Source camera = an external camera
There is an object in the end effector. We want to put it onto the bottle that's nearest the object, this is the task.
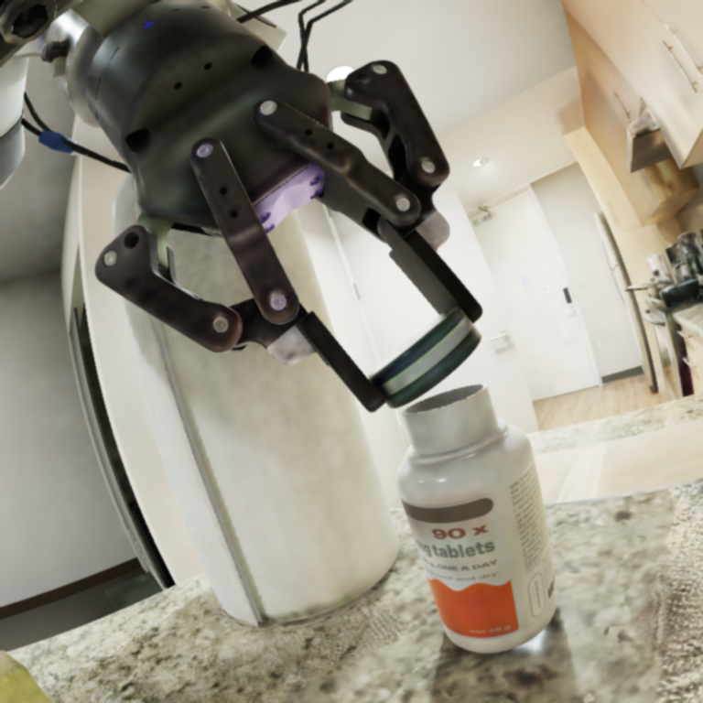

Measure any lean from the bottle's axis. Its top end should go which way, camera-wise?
Away from the camera.
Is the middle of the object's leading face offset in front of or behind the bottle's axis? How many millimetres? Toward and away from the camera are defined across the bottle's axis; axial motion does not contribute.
Can't tell exactly from this view: somewhere between 9.0 mm in front and 1.0 mm behind. I'd look again from closer, or from another side.
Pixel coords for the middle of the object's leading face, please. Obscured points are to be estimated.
(435, 371)
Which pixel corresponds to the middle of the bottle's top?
(444, 398)
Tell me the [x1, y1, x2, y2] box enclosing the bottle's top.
[401, 383, 487, 414]
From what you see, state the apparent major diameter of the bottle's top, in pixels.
90 px
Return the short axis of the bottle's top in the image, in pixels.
14 px
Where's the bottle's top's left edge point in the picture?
(401, 412)
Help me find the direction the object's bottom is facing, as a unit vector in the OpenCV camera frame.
[0.63, 0.78, -0.02]
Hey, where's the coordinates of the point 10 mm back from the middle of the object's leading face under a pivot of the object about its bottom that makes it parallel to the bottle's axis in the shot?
(426, 343)
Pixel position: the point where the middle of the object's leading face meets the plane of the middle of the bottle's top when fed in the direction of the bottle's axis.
(444, 399)
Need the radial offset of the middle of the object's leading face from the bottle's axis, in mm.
1.8 mm
